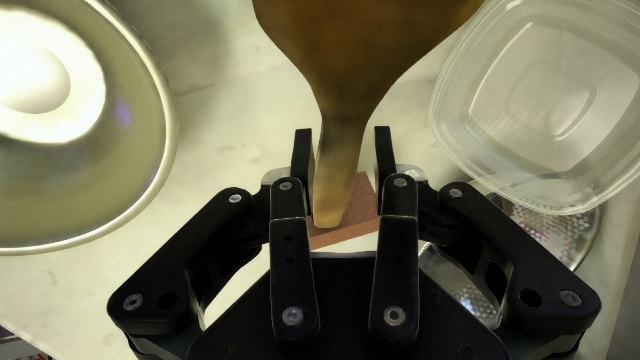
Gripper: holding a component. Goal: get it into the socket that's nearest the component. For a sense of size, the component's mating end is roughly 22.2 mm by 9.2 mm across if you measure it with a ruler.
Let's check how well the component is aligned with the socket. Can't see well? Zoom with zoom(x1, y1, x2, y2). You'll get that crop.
zoom(290, 140, 390, 240)
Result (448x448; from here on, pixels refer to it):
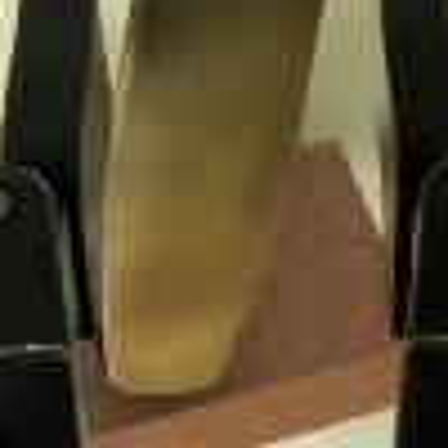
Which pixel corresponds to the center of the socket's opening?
(167, 339)
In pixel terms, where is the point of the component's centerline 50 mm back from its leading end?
(176, 293)
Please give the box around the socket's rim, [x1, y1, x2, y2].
[93, 295, 241, 384]
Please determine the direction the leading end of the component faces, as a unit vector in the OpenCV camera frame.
[-0.03, 0.34, 0.94]
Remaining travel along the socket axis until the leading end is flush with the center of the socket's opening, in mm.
2 mm
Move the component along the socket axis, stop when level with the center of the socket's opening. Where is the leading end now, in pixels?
(162, 374)
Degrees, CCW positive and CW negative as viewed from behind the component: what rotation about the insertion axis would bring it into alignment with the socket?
15°
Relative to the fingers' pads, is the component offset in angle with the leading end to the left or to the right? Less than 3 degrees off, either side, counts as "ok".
left
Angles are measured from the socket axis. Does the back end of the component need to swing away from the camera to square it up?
Yes
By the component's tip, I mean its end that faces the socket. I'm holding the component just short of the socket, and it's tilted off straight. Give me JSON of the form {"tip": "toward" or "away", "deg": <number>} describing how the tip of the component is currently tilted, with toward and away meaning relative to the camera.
{"tip": "away", "deg": 9}
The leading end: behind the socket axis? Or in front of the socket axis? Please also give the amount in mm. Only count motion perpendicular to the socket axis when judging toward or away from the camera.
in front, 7 mm
